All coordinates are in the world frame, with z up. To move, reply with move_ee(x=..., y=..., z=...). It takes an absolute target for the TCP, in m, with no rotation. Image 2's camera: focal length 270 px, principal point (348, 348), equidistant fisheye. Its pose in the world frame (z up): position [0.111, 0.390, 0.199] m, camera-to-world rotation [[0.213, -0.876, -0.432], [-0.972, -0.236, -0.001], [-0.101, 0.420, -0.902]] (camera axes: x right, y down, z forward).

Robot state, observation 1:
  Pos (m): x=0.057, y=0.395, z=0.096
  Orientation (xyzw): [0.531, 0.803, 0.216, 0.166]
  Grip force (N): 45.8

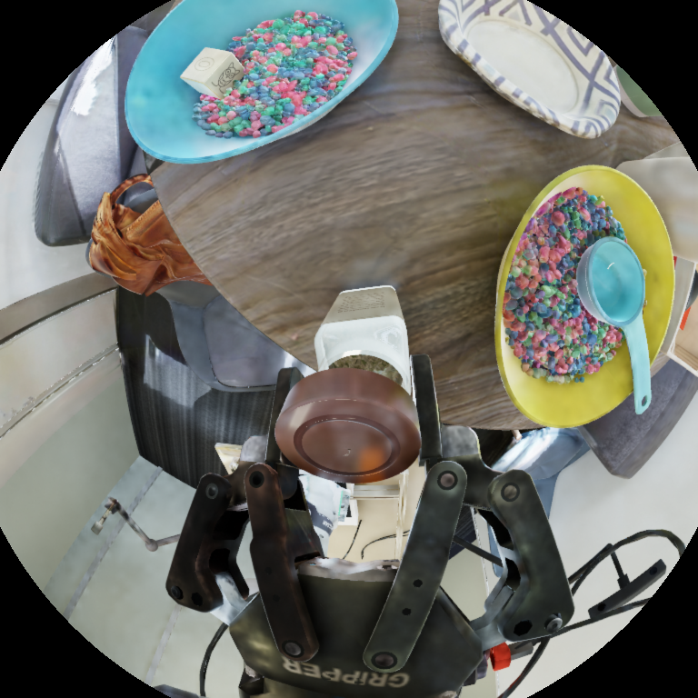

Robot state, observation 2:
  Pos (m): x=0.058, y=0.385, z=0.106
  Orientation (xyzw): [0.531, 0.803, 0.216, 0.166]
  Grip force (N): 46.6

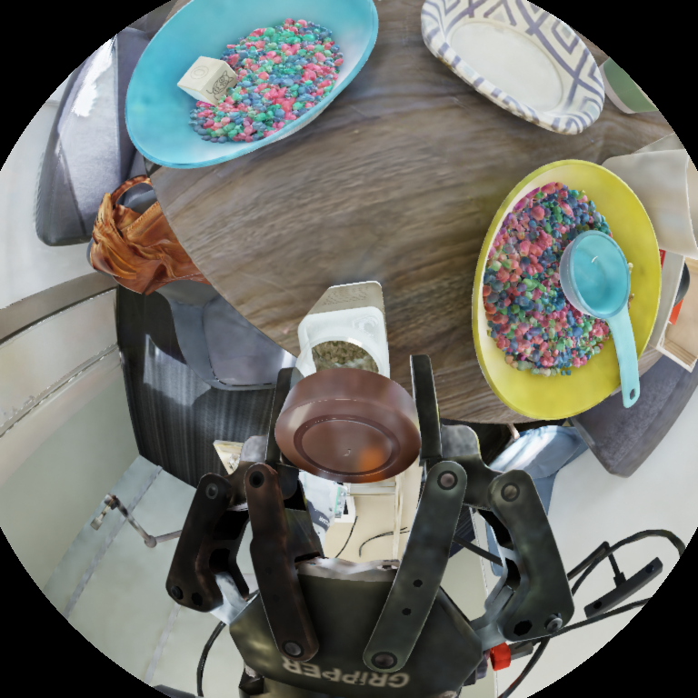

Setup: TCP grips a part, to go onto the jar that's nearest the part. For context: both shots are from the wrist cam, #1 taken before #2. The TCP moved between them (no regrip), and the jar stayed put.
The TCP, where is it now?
x=0.058, y=0.385, z=0.106

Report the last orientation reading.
[0.531, 0.803, 0.216, 0.166]
